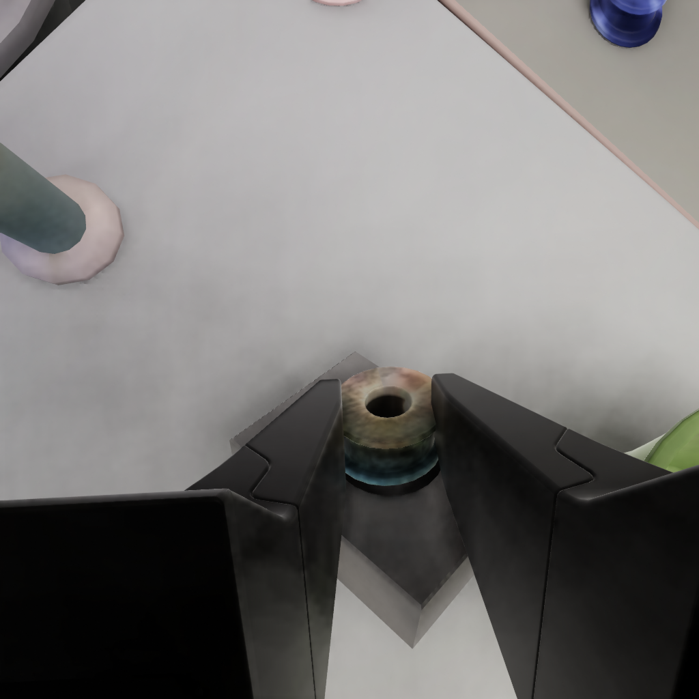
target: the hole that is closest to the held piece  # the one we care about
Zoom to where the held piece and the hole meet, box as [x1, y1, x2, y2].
[300, 350, 510, 560]
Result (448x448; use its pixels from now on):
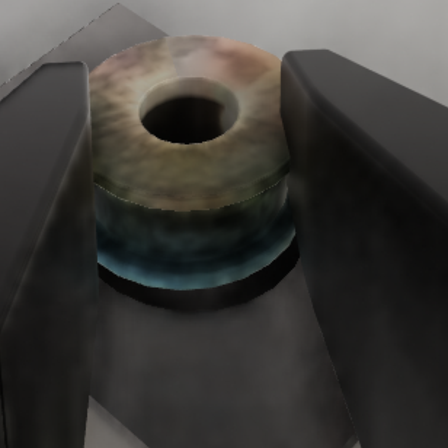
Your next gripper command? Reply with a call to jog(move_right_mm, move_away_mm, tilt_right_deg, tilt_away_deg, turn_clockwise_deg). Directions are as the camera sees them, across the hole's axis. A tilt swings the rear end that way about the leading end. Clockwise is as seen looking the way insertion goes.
jog(0.1, 2.8, 7, -5, 0)
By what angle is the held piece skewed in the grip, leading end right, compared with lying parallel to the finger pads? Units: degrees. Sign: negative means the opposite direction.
3
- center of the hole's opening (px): (187, 208)
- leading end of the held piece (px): (186, 200)
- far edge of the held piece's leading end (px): (195, 120)
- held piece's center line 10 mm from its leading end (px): (181, 123)
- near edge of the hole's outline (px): (176, 312)
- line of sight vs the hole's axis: 38°
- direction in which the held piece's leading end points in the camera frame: [0.09, 0.80, 0.59]
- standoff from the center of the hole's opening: 4.8 mm
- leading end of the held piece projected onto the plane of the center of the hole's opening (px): (183, 231)
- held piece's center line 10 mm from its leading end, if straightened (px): (193, 130)
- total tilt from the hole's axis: 9°
